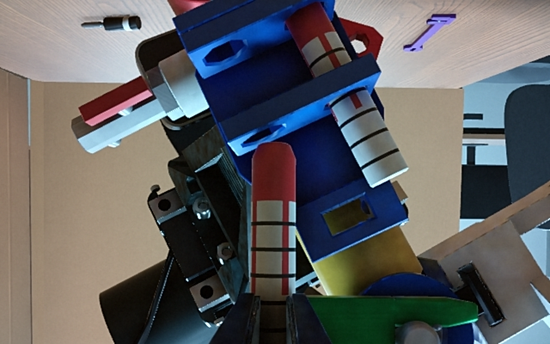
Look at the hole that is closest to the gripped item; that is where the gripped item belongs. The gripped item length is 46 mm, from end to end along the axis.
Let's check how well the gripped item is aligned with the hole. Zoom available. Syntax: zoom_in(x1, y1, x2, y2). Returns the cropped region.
zoom_in(210, 10, 500, 300)
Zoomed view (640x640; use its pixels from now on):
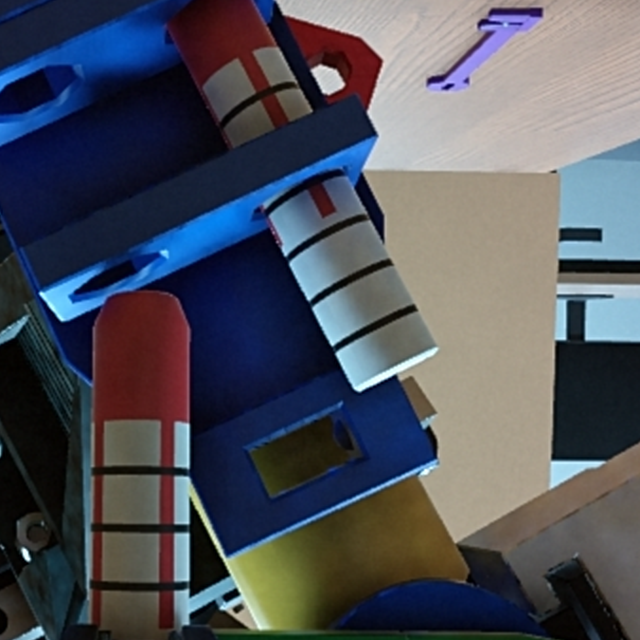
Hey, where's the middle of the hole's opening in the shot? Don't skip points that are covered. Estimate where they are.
(118, 276)
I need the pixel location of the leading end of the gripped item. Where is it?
(141, 296)
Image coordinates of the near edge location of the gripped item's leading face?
(138, 288)
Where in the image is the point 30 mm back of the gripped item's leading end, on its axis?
(138, 624)
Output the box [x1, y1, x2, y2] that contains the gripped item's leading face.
[100, 288, 183, 304]
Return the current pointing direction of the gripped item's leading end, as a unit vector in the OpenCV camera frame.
[0.01, -0.99, 0.15]
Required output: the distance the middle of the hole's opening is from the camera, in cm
11.1 cm
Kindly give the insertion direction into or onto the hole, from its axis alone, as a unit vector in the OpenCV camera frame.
[-0.43, -0.89, 0.13]
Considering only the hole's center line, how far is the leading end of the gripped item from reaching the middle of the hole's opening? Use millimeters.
4 mm
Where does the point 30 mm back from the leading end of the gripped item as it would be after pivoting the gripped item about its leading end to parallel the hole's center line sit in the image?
(283, 592)
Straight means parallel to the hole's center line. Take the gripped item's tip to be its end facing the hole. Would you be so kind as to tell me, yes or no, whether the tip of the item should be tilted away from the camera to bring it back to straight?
No
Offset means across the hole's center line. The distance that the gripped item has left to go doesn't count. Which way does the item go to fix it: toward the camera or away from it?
Away from the camera, 6 mm.
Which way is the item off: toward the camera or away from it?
Toward the camera, 6 mm.
